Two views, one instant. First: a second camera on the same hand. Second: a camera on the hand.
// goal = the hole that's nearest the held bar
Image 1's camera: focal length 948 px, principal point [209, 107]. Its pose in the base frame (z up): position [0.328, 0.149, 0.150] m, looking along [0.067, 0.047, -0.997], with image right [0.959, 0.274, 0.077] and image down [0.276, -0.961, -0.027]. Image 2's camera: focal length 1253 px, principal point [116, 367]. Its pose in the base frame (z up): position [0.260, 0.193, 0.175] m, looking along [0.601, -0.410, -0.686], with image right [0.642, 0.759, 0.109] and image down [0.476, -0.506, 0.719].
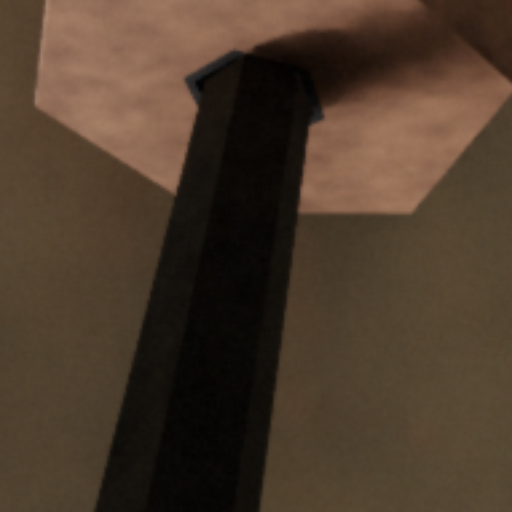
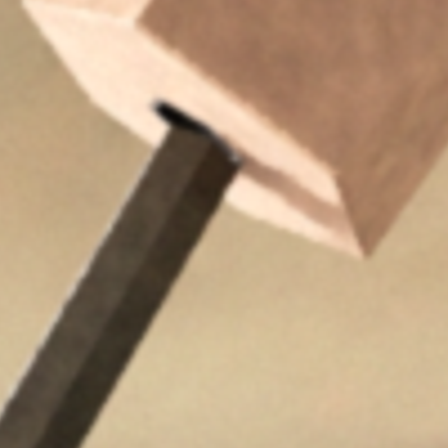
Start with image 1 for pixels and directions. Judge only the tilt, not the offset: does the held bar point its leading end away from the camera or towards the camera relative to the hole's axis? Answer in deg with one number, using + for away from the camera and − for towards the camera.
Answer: +10
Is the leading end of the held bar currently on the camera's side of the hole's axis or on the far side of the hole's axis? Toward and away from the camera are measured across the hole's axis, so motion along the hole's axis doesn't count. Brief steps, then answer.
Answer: Image 1: leading end at [258, 97], hole at [254, 98]
Image 2: leading end at [200, 152], hole at [196, 134]
Let g be the gap along the axis, d the offset away from image 1's camera, and s the offset to the right in image 1
s ≈ 0.3 mm
In image 1 it looks -0.2 mm out along the axis: 0.8 g + 0.6 d = -0.2
In image 2 it looks 1.4 mm out along the axis: 0.98 g + 0.19 d + 0.09 s = 1.4
Solving: g = 2.0 mm, d = -3.0 mm
Final answer: Camera's side
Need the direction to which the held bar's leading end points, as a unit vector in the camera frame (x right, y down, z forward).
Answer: [0.17, -0.68, 0.72]
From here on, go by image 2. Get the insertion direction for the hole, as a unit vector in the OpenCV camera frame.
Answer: [0.58, -0.82, 0.03]
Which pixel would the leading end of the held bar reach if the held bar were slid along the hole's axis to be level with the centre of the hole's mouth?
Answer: [210, 138]
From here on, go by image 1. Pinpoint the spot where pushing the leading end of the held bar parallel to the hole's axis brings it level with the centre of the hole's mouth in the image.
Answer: [261, 80]
